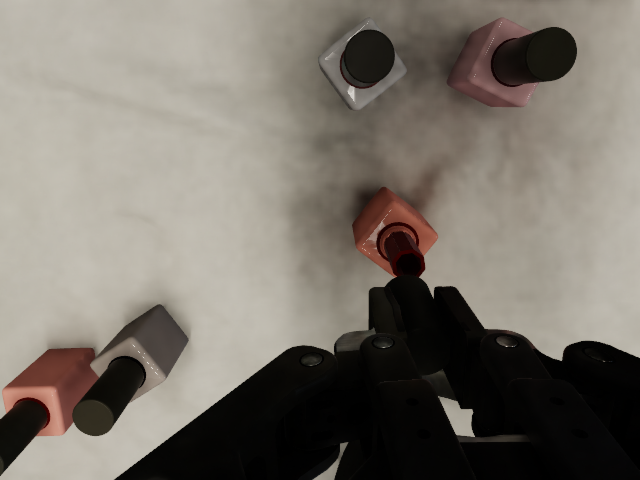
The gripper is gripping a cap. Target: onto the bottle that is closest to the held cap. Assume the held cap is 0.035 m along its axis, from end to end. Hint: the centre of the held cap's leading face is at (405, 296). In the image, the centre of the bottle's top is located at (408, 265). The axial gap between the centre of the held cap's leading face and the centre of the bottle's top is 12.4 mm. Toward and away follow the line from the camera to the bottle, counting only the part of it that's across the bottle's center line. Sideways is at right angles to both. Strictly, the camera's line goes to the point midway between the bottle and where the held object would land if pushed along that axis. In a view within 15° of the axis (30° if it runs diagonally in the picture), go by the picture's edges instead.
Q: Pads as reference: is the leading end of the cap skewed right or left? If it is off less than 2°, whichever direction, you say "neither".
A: neither

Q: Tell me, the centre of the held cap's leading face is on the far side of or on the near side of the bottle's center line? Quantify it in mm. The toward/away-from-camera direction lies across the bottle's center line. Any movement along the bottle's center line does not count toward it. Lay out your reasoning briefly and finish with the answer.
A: Leading end at (405, 296), bottle at (408, 265)
Gap along the axis ≈ 12.4 mm
Pushed straight on, it lands at (400, 284)
Its miss has a component of 14.2 px to the far side
Scale that way ≈ 2.54 px/mm
Offset = 14.2 / 2.54 = 5.6 mm
Answer: far side, 5.6 mm

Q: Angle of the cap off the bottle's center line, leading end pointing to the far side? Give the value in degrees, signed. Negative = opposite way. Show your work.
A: If it were straight, the cap would be seen about 22° from end-on
It's seen about 29° from end-on
Its rear end leans 29 - 22 = 7° to the far side, so its leading end points to the near side
Answer: -7

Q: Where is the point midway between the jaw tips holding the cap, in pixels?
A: (410, 313)

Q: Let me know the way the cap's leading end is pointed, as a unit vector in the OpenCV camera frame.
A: [0.00, -0.37, 0.93]

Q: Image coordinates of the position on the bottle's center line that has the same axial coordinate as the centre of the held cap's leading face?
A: (414, 276)
